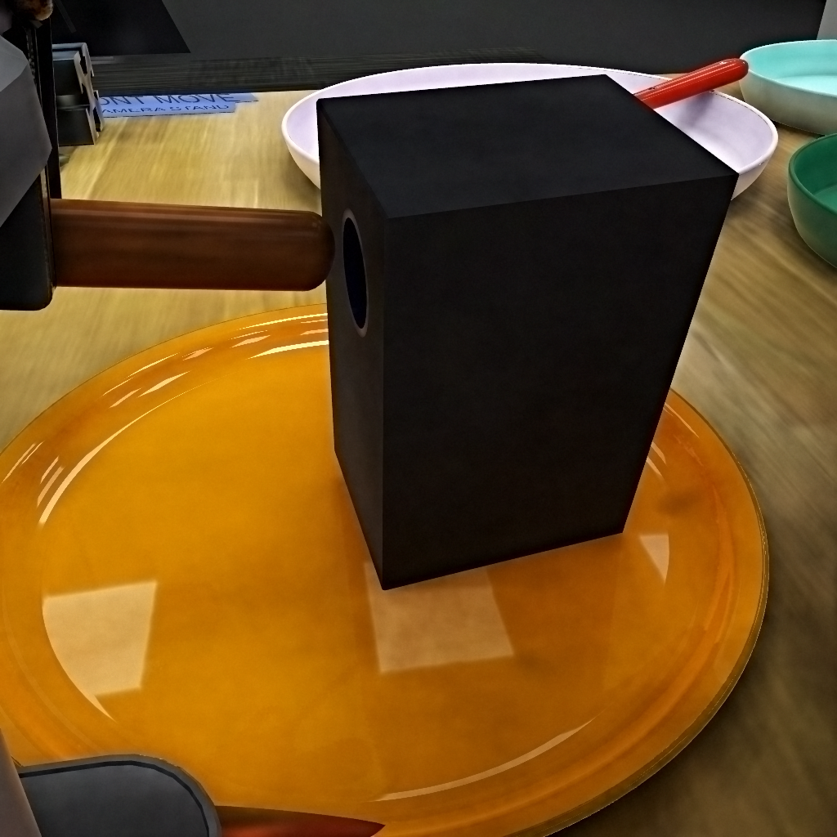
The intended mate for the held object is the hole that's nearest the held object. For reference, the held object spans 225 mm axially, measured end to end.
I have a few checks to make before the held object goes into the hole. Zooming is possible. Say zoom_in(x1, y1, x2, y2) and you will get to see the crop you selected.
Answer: zoom_in(0, 0, 460, 460)
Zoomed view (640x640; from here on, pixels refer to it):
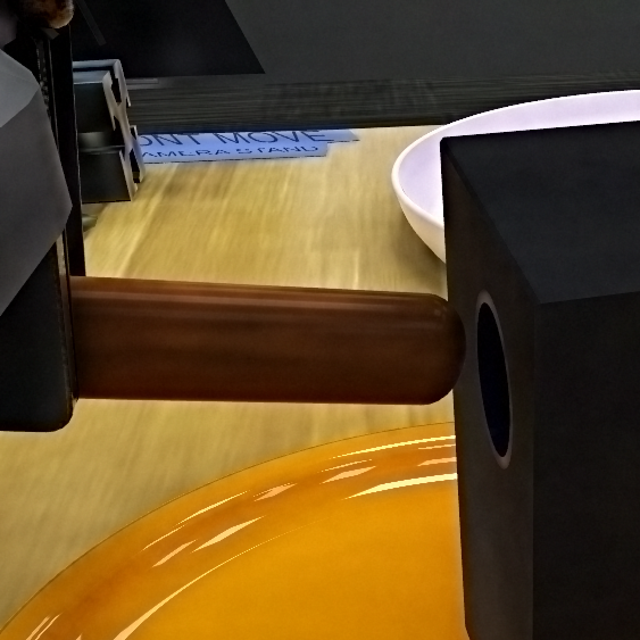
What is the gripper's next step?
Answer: Tilt the held object's rear end 10° down in the image and 2° away from the camera, pivoting on its leading end. Move the held object 4 mm down in the image and 3 mm away from the camera. Then slide it straight in.
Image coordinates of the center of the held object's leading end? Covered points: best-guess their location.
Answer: (465, 351)
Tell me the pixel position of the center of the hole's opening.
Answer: (493, 381)
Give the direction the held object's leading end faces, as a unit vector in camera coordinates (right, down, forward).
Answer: [0.95, -0.02, 0.32]
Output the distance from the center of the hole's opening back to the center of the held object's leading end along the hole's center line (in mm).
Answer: 3
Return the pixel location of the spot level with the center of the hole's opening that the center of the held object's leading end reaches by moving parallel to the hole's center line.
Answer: (493, 347)
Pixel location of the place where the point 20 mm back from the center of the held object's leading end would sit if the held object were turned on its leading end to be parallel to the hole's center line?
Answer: (294, 374)
